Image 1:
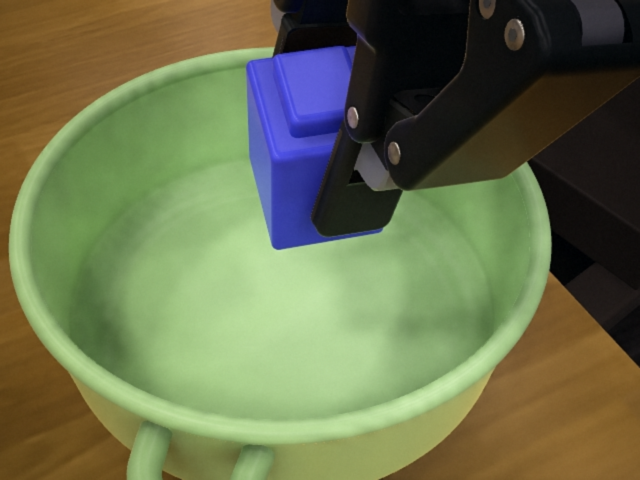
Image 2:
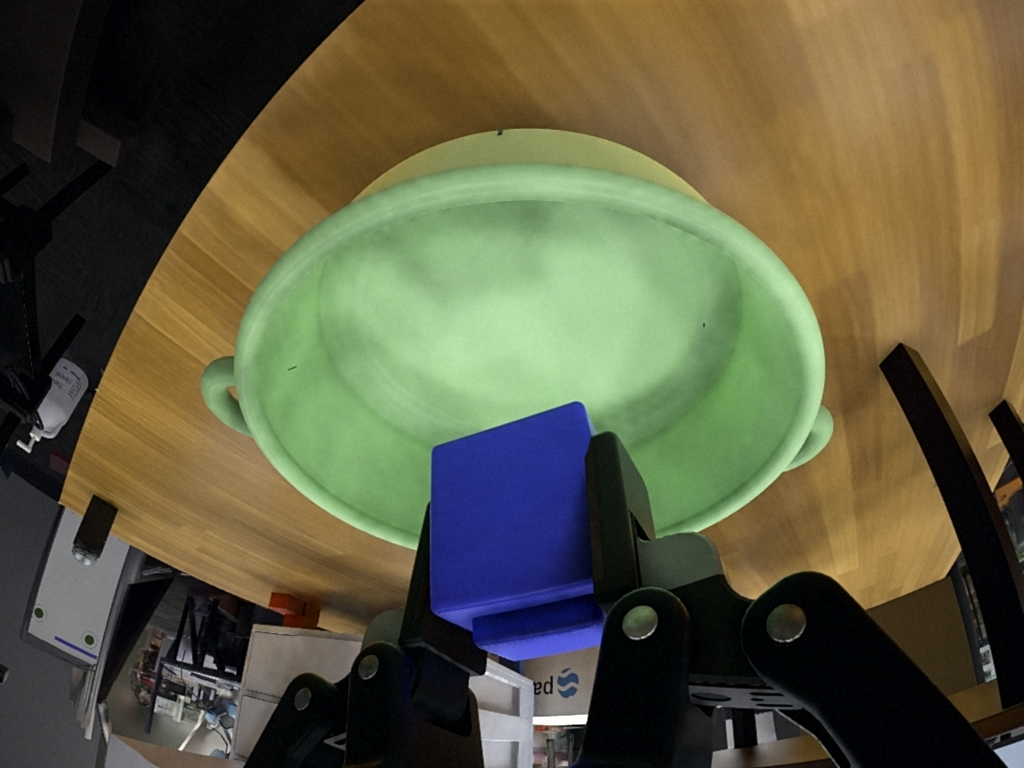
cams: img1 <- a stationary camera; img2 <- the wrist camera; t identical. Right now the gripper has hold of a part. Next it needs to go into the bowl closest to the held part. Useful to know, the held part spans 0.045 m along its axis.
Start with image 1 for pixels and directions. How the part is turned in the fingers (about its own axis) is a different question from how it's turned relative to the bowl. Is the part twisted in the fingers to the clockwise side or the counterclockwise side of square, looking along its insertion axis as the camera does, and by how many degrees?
the clockwise side, 8.7 degrees

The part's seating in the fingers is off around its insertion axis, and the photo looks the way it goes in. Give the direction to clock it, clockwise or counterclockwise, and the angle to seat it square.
counterclockwise, 8.7°

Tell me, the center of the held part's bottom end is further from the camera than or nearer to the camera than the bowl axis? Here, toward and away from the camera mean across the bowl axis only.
nearer

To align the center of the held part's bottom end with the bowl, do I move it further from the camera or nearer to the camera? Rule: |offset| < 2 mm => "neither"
neither

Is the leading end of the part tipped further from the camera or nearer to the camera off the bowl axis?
further

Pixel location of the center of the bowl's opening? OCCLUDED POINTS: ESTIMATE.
(282,202)

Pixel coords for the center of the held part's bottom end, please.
(314,194)

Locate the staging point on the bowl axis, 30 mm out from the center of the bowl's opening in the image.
(281,124)

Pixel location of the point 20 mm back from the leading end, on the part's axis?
(316,148)

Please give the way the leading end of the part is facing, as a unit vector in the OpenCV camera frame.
[-0.04, 0.59, 0.81]

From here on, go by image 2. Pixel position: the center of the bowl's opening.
(528,463)

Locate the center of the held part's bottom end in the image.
(527,458)

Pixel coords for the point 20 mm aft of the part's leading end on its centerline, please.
(536,532)

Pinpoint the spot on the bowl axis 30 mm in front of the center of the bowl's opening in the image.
(527,572)

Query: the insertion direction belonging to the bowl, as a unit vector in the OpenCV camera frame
[0.03, -0.75, 0.67]

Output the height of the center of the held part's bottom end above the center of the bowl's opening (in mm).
4

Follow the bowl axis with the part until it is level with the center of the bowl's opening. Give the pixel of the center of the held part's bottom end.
(527,442)

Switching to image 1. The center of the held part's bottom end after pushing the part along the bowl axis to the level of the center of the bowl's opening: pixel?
(314,205)
